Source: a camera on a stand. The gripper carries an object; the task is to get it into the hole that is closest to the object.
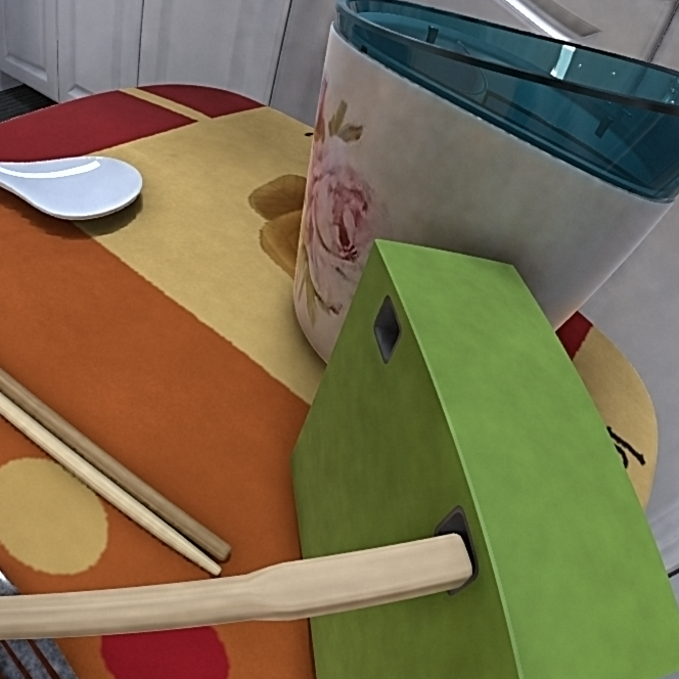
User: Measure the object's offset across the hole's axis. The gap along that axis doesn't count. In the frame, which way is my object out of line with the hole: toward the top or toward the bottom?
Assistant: bottom

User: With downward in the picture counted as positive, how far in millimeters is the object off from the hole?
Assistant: +1.3 mm

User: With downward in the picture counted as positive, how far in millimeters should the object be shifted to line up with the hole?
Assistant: -1.3 mm

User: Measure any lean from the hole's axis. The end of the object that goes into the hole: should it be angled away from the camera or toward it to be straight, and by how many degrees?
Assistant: Away from the camera, 7°

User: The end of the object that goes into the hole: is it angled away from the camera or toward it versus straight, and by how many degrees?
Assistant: Toward the camera, 7°

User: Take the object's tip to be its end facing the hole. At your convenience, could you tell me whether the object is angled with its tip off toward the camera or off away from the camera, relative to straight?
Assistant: Toward

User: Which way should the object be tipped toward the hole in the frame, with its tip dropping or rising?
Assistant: dropping

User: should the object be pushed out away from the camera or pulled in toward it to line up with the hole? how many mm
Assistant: pushed out away from the camera, 3.3 mm

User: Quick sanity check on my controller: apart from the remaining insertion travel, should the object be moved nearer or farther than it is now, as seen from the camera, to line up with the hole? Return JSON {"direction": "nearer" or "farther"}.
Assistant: {"direction": "farther"}

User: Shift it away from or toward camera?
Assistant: Away
